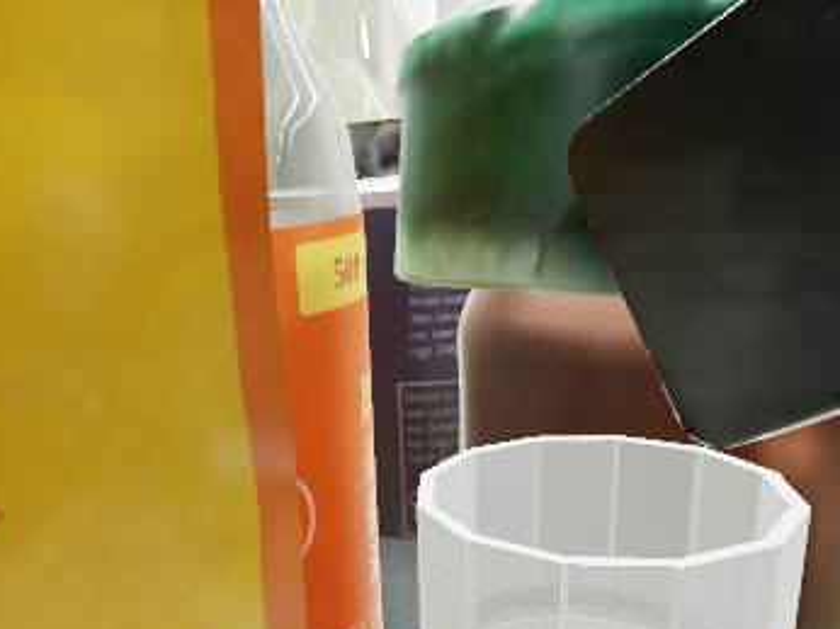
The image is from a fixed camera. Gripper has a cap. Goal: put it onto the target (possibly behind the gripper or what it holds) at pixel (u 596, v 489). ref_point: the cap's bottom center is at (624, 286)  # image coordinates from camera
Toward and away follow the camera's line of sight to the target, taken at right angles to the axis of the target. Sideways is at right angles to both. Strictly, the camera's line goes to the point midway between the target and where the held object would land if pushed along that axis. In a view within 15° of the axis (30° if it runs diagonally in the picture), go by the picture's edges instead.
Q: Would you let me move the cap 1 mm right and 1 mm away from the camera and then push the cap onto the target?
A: No. That move goes the wrong way. Swing the cap's tail end 4° left and 6° towards the camera, pivoting on its bottom. Move the cap 1 mm left and 1 mm away from the camera. Then slide it straight on.
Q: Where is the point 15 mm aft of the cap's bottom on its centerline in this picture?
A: (646, 99)
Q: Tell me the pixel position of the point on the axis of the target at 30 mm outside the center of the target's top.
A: (612, 155)
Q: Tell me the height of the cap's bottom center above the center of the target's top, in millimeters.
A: 19
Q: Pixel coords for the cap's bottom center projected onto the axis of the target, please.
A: (606, 285)
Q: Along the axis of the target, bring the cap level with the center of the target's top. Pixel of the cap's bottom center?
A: (613, 493)
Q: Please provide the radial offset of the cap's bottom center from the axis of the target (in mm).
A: 2
